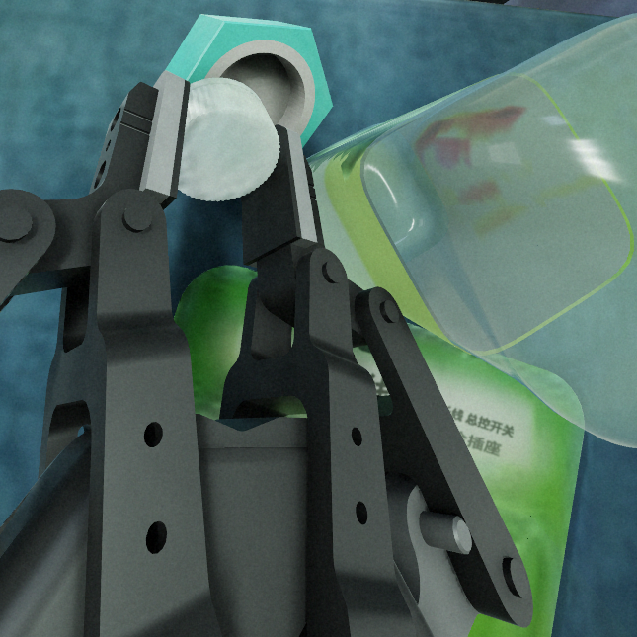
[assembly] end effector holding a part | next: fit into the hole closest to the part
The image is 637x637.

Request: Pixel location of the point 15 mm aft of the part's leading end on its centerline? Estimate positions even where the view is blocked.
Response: x=222, y=154

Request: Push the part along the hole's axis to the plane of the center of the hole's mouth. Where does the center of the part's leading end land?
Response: x=209, y=120

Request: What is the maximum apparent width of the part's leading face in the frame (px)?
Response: 105 px

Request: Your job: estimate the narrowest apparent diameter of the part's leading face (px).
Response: 88 px

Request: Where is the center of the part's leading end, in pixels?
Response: x=214, y=125

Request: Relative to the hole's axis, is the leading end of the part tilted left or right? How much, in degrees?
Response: Right, 9°

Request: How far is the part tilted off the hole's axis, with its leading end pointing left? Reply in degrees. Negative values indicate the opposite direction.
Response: -9

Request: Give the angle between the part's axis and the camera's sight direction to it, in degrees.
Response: 33°

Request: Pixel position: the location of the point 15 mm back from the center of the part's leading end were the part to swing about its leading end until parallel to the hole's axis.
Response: x=231, y=144

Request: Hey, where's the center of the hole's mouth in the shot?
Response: x=258, y=106

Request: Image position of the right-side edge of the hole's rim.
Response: x=304, y=101

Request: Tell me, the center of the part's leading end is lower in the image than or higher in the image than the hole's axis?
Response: Lower

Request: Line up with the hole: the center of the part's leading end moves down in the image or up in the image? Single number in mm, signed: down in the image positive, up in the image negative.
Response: -3

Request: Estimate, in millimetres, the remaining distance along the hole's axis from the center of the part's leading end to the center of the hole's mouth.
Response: 5 mm

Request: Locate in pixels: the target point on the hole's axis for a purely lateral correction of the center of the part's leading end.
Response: x=265, y=111

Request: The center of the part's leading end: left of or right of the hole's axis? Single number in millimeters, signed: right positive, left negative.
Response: -17

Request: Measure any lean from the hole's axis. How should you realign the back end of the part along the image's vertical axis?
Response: Tilt it up

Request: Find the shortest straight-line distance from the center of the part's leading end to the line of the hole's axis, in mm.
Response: 17 mm
